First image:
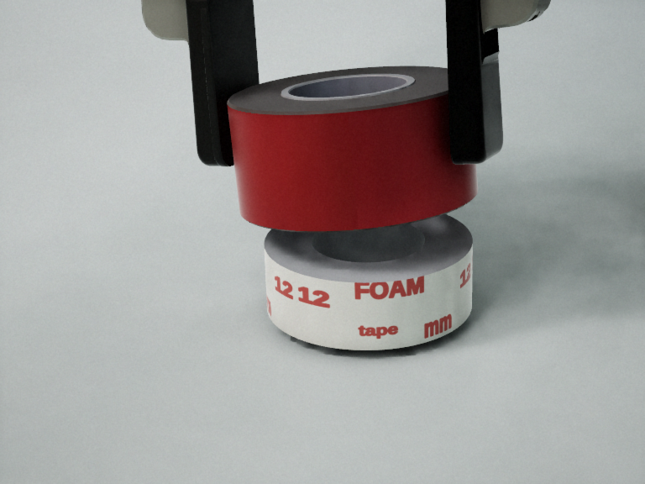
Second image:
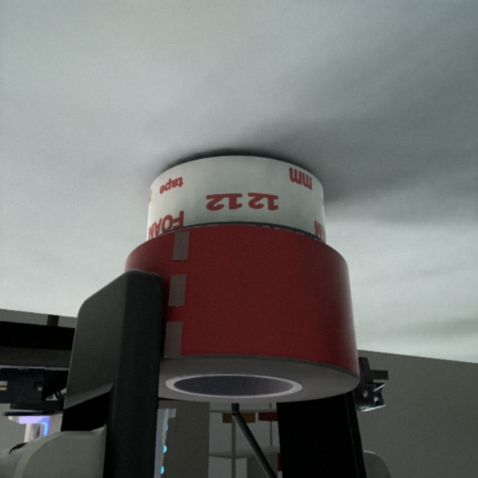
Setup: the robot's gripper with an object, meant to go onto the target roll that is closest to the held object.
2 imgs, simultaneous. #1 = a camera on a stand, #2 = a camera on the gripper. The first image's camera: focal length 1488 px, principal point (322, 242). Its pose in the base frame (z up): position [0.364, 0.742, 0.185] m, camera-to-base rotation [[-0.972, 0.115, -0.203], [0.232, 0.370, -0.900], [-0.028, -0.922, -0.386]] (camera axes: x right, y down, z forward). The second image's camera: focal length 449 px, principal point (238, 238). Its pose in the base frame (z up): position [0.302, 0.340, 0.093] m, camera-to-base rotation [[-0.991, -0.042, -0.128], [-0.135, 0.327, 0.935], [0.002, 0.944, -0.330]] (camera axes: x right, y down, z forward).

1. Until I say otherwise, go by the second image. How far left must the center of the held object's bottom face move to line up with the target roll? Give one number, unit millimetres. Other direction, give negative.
0

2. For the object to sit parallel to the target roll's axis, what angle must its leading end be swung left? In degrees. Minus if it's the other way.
1

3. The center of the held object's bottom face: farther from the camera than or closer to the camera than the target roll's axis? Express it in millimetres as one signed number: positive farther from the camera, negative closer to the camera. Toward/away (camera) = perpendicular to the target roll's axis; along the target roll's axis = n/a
-5

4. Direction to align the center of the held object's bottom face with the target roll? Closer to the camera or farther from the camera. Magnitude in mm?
farther, 5 mm

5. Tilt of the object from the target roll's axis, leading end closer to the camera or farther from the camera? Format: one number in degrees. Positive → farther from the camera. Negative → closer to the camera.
8

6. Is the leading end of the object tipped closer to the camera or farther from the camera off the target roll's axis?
farther
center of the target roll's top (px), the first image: (368, 239)
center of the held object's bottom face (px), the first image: (357, 200)
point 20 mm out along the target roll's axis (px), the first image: (366, 153)
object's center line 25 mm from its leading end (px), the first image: (347, 88)
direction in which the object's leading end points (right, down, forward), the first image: [0.10, 0.96, 0.26]
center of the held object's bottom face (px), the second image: (236, 276)
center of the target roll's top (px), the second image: (236, 253)
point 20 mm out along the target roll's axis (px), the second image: (236, 332)
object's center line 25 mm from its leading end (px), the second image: (233, 384)
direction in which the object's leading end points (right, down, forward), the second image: [0.02, -0.89, 0.46]
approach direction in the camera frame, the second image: [0.00, -0.94, 0.33]
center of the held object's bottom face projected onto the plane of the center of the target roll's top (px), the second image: (236, 247)
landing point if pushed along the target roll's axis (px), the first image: (358, 231)
